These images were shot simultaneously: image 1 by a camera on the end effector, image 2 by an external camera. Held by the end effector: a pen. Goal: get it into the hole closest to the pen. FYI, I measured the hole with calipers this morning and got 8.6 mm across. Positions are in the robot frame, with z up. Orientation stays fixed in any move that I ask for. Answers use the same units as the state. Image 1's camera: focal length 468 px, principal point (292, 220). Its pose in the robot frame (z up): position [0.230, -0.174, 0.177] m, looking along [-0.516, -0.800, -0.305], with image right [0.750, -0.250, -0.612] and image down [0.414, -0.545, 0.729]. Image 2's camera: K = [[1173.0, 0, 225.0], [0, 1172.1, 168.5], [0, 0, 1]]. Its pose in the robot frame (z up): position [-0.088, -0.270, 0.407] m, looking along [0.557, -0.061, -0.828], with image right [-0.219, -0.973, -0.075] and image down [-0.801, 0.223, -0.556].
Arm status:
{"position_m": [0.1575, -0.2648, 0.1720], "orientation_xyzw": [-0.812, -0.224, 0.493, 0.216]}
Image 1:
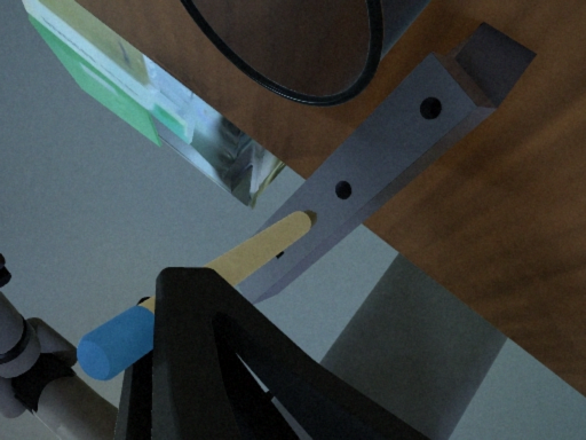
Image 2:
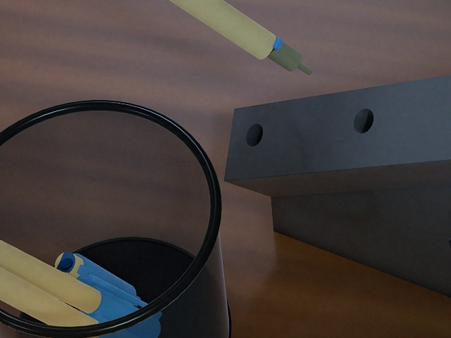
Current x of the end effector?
0.1575
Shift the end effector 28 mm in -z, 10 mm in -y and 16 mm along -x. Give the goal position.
[0.1415, -0.2748, 0.1440]
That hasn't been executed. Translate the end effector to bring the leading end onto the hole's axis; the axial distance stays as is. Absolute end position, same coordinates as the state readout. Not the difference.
[0.1512, -0.2614, 0.1688]
